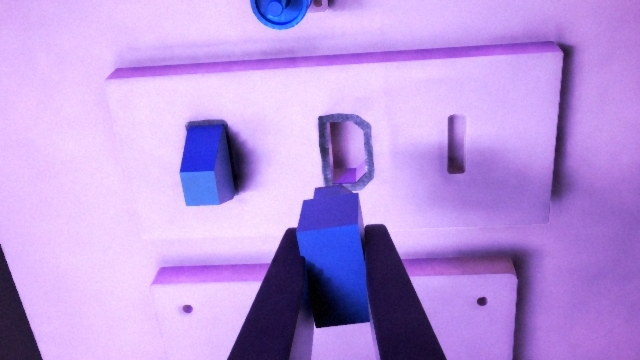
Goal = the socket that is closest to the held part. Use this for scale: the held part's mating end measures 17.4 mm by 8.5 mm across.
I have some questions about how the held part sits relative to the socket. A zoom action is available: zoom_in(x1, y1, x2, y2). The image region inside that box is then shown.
zoom_in(240, 60, 540, 360)
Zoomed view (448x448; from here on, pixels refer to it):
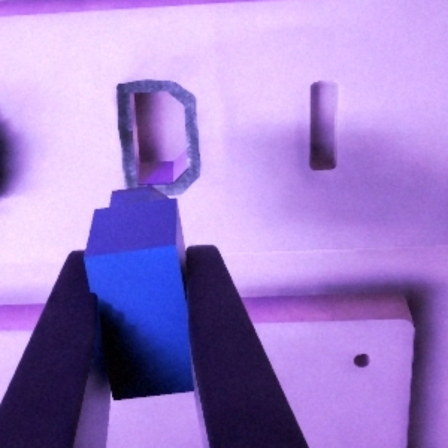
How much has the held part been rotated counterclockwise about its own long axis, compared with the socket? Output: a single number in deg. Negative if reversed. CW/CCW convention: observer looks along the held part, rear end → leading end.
5
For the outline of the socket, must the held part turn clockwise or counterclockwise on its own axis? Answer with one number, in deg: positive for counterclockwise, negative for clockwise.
-5
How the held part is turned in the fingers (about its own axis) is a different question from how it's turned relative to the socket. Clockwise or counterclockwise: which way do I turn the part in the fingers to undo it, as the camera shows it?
clockwise
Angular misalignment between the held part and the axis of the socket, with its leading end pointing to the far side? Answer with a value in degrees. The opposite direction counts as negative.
7
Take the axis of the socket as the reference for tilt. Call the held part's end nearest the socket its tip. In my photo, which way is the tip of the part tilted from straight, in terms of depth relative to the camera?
Away from the camera
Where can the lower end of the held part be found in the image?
(150, 240)
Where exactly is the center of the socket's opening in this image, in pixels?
(159, 139)
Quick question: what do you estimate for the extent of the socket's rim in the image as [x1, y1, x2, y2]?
[129, 91, 187, 185]
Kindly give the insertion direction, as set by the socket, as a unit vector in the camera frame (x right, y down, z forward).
[0.07, -0.47, 0.88]
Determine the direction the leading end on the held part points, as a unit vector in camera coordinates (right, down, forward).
[0.06, -0.36, 0.93]
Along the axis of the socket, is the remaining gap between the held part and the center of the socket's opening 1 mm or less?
no
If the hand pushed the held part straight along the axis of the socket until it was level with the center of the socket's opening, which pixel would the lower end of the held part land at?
(157, 140)
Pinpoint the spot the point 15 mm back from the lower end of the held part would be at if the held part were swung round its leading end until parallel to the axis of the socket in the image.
(145, 298)
